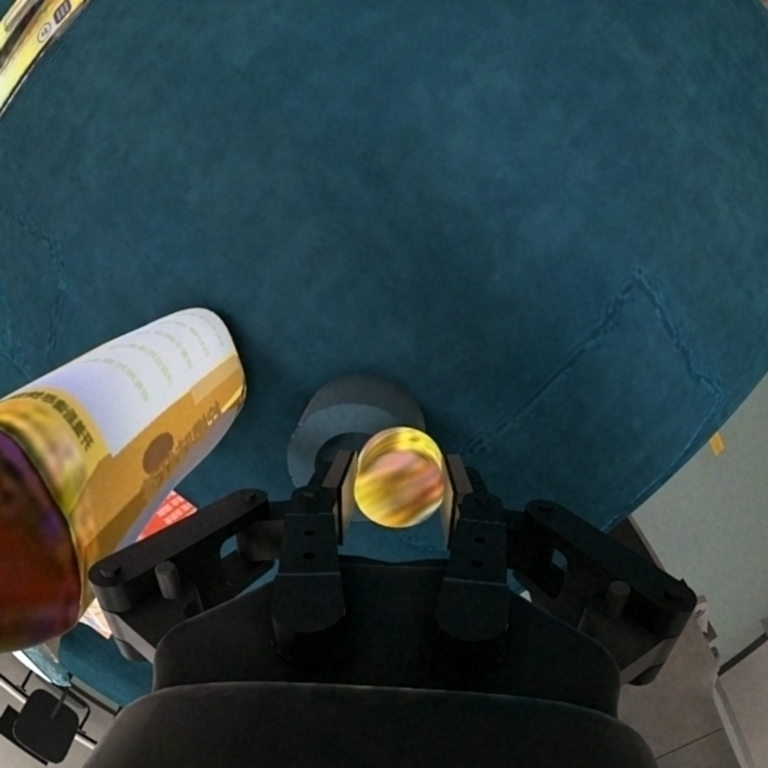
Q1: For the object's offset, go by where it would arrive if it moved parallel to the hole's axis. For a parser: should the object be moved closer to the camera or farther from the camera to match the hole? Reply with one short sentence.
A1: It should be moved farther from the camera.

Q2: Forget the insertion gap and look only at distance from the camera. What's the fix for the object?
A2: Move it away from the camera.

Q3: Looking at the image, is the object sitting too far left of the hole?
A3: No

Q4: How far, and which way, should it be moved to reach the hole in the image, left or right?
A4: 18.8 mm left

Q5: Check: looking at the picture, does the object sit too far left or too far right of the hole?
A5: Too far right

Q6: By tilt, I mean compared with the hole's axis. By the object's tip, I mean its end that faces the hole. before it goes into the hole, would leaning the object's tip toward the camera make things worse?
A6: no

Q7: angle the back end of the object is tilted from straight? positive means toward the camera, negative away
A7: +5°
